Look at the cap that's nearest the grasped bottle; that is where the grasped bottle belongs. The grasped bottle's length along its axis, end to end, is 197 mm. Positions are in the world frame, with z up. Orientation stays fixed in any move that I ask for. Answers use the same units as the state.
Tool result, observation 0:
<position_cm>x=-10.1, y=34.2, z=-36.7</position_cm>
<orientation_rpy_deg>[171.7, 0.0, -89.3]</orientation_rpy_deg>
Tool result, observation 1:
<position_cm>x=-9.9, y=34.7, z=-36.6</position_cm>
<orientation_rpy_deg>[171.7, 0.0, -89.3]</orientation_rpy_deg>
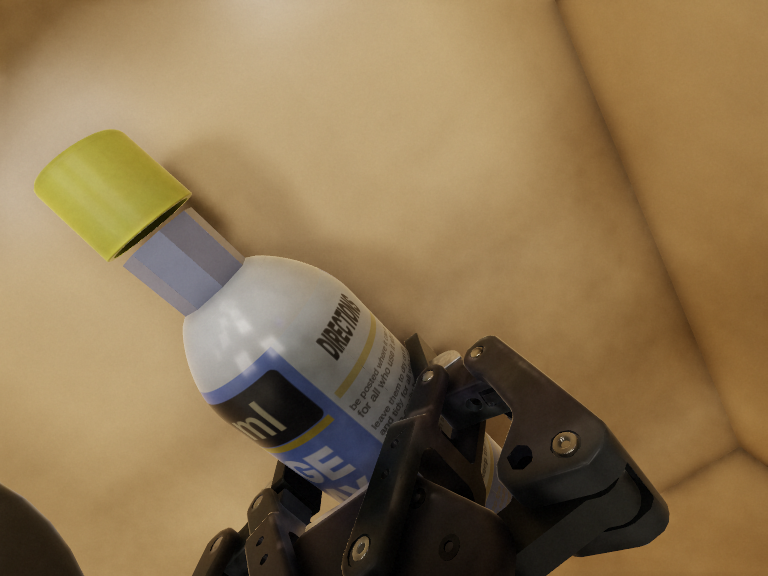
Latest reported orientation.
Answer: [171.7, 0.0, -89.3]
